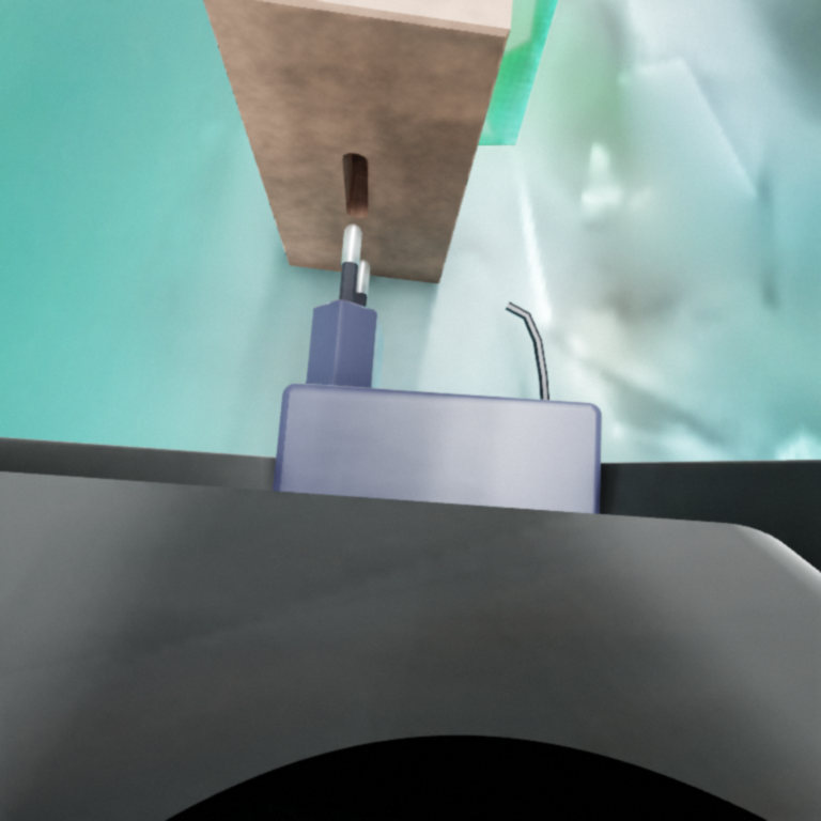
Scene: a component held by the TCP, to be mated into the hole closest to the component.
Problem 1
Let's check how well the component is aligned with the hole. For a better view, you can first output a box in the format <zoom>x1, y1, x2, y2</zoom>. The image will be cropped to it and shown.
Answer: <zoom>30, 40, 480, 490</zoom>
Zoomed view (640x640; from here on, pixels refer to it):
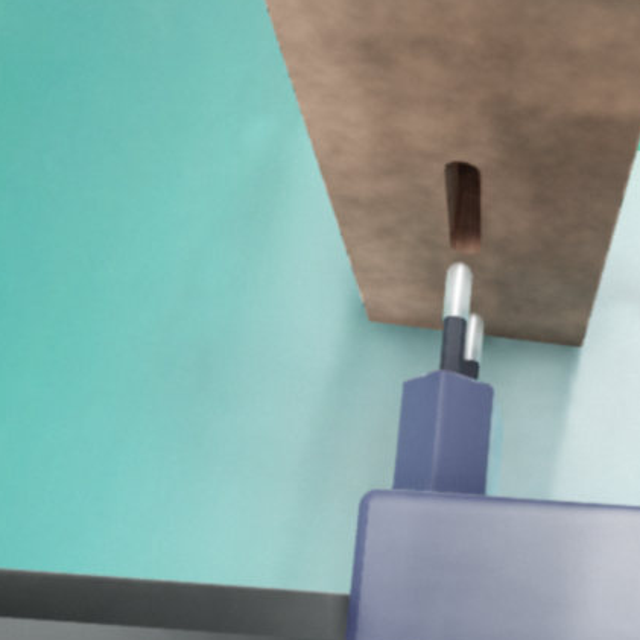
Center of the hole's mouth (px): [464, 212]
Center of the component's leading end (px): [467, 291]
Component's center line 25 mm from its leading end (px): [454, 438]
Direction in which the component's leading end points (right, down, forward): [0.07, -0.99, 0.12]
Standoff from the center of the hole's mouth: 11.5 mm
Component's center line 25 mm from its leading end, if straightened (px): [448, 434]
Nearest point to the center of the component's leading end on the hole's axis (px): [455, 275]
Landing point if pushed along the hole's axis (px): [475, 229]
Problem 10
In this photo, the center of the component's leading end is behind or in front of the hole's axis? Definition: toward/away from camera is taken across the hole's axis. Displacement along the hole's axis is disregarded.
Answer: Behind
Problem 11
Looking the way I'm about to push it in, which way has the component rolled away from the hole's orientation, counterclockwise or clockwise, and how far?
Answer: Counterclockwise, 5°.
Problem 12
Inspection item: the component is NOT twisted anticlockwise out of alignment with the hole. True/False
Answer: False
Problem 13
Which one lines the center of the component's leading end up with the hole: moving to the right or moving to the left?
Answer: Left
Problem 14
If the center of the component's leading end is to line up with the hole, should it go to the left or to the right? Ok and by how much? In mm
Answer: Left, 2.2 mm
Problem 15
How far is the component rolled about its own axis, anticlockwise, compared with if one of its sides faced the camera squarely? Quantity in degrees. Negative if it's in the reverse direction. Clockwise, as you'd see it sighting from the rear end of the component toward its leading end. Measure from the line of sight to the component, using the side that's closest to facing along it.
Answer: 9
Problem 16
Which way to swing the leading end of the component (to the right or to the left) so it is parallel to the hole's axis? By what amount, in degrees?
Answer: Right, 2°
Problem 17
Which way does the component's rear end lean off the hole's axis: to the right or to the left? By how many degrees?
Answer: Right, 2°
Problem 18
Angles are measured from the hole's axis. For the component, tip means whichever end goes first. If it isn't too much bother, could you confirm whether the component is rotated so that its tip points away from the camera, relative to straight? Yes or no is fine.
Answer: No
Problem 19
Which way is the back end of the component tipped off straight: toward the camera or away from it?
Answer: The back end is tipped away from the camera.
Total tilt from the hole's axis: 5°
